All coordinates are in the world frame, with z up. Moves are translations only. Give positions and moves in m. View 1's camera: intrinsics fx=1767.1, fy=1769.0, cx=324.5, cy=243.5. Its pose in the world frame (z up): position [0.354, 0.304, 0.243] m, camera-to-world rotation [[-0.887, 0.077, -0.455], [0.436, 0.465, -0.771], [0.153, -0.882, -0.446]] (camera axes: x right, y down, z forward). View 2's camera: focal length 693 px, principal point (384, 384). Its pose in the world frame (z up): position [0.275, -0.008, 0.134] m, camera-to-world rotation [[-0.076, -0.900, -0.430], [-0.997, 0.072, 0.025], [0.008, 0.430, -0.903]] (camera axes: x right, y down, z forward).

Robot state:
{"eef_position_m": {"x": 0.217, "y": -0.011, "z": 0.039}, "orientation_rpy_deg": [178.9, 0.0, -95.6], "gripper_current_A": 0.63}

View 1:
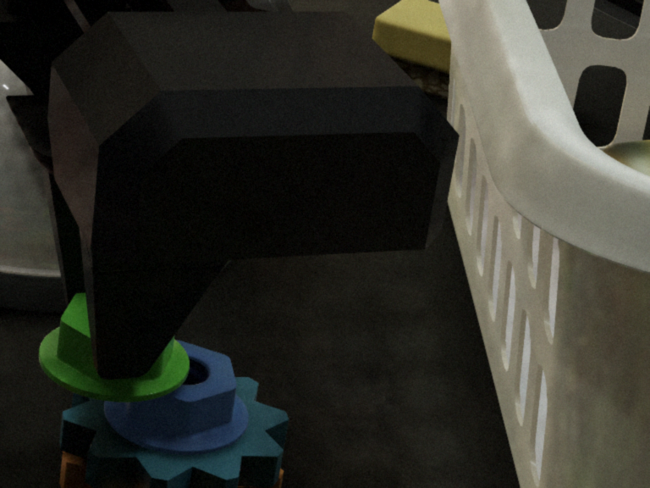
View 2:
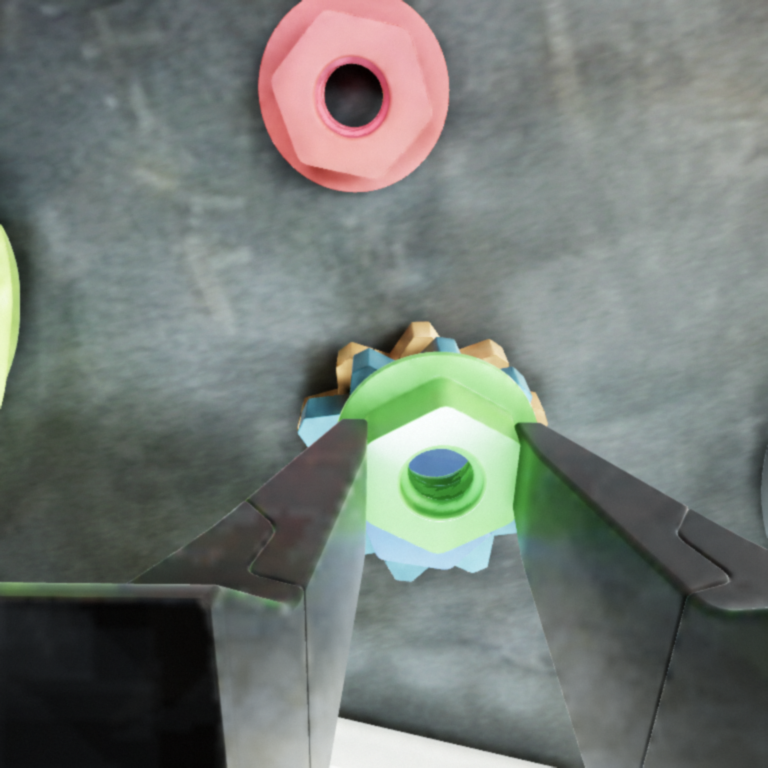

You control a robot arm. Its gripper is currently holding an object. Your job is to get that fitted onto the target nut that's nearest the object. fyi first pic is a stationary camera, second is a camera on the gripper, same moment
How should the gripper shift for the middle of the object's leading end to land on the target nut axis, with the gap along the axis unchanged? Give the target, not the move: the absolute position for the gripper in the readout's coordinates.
{"x": 0.201, "y": -0.009, "z": 0.039}
